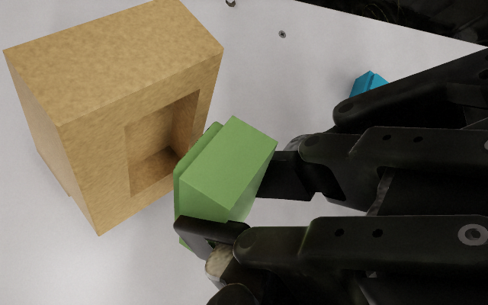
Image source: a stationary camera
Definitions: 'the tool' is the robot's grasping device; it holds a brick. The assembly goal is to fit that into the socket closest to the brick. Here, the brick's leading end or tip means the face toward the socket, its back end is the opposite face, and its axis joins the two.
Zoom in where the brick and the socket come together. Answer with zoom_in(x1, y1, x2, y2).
zoom_in(0, 25, 280, 305)
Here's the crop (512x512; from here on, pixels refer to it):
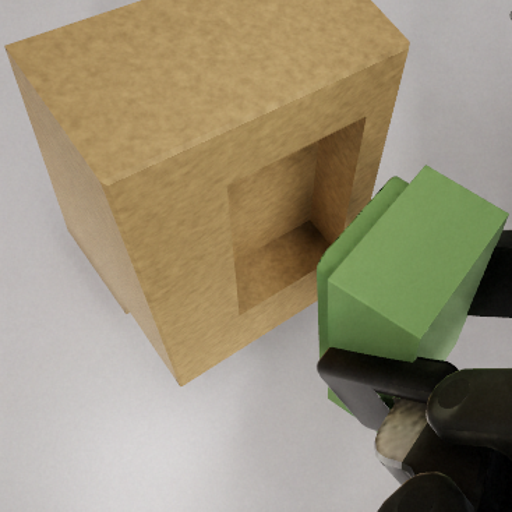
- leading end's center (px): (353, 284)
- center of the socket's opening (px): (295, 228)
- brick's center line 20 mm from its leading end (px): (427, 332)
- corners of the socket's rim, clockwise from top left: (226, 185), (366, 115), (338, 255), (239, 315)
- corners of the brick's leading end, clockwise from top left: (397, 168), (379, 299), (318, 376), (314, 262)
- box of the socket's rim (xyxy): [226, 115, 366, 315]
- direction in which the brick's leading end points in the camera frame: [-0.84, -0.51, 0.17]
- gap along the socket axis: 21.4 mm
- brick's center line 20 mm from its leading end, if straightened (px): (408, 353)
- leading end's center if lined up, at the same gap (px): (348, 295)
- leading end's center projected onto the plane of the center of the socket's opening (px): (299, 215)

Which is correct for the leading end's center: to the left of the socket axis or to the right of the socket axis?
right

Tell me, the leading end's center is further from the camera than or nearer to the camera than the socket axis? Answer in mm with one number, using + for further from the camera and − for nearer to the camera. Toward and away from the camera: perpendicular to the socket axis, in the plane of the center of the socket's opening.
-4.5

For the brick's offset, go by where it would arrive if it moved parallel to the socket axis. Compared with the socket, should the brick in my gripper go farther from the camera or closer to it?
It should go farther from the camera.

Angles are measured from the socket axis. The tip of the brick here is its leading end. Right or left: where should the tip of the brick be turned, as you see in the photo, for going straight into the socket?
right

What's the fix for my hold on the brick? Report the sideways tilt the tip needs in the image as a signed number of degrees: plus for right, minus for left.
18°

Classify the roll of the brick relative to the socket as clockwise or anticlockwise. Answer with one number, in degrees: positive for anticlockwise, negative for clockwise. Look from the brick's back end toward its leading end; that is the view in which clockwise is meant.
1

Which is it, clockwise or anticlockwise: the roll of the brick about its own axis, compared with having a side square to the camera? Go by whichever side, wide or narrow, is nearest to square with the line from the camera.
clockwise
